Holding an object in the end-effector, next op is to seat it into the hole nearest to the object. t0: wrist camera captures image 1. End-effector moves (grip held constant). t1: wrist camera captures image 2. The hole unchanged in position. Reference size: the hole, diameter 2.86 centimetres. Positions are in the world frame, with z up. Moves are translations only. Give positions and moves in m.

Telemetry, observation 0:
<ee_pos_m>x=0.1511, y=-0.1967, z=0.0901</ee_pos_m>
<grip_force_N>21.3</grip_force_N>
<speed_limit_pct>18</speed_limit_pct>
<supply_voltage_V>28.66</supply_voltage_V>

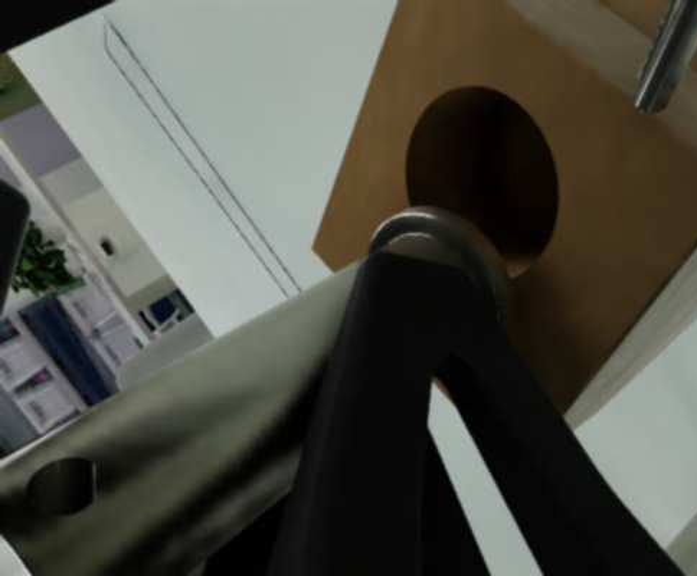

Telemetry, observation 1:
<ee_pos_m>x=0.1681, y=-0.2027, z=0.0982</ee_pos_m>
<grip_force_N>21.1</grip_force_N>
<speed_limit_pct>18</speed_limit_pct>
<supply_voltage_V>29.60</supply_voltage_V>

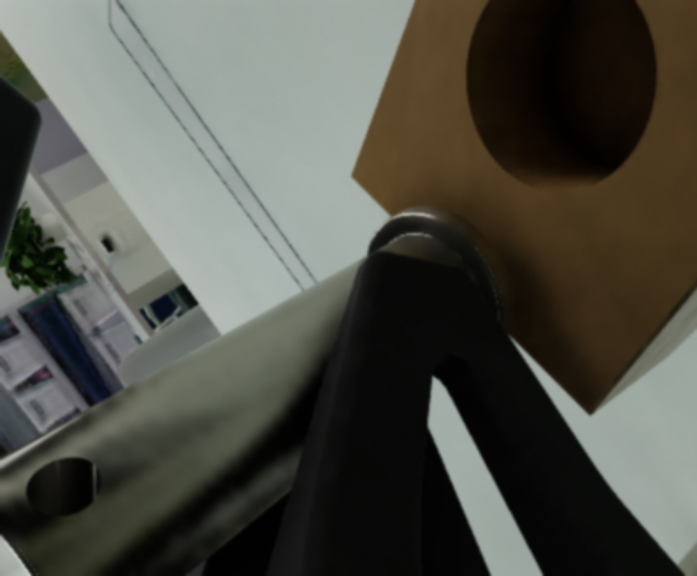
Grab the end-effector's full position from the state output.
x=0.1681, y=-0.2027, z=0.0982
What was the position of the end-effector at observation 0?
x=0.1511, y=-0.1967, z=0.0901
